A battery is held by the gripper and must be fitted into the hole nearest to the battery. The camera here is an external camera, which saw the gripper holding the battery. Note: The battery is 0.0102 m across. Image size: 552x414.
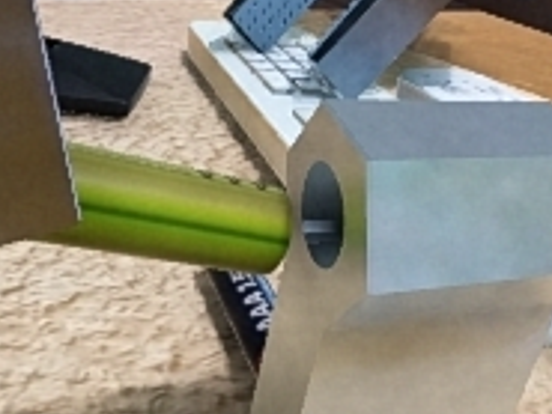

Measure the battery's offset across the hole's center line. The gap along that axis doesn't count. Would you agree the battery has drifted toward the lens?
No
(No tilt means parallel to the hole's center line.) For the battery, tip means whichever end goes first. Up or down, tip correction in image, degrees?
Up 12°
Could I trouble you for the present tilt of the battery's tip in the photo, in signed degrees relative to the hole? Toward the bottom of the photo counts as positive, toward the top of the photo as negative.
+12°
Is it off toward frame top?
No
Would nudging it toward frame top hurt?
No
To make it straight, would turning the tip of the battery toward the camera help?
Yes
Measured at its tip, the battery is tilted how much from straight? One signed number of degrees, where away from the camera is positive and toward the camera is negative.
+8°
